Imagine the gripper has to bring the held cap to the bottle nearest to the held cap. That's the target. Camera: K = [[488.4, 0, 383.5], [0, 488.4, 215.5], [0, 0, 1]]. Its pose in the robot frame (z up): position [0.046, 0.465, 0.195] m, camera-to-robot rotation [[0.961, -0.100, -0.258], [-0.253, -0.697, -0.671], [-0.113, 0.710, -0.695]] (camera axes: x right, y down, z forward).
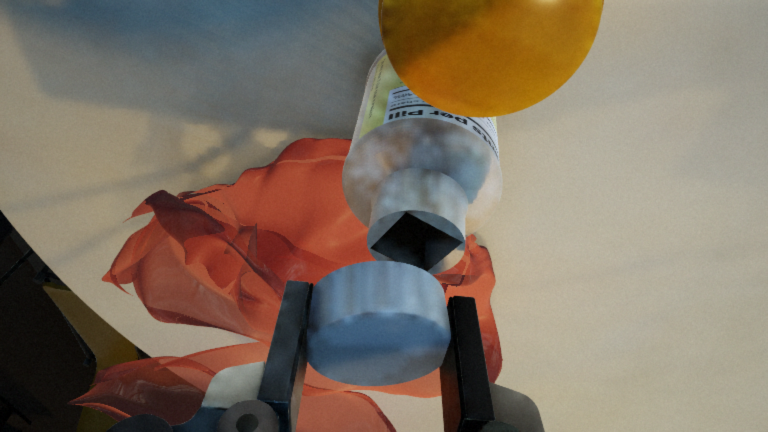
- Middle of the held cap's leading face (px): (376,304)
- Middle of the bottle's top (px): (415,245)
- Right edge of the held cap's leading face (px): (444,303)
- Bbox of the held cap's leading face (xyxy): [307, 260, 444, 340]
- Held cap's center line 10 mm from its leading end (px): (378,334)
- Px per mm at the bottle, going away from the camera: 2.1
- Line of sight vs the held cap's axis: 55.6 deg
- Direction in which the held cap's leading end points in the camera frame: [-0.06, -0.71, 0.70]
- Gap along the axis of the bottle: 21.7 mm
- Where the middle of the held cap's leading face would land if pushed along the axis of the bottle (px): (385,247)

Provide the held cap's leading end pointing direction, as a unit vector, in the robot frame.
[-0.16, 0.04, -0.99]

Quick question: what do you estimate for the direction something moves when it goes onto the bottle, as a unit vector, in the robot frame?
[0.00, 0.00, -1.00]

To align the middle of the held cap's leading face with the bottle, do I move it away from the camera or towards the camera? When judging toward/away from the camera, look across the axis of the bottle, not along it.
Towards

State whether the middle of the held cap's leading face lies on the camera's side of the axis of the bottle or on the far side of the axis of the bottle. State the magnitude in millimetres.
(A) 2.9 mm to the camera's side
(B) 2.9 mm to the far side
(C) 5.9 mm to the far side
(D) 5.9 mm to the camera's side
B

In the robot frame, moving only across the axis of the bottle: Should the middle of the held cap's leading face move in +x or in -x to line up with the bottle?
+x

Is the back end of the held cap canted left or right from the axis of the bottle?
Right
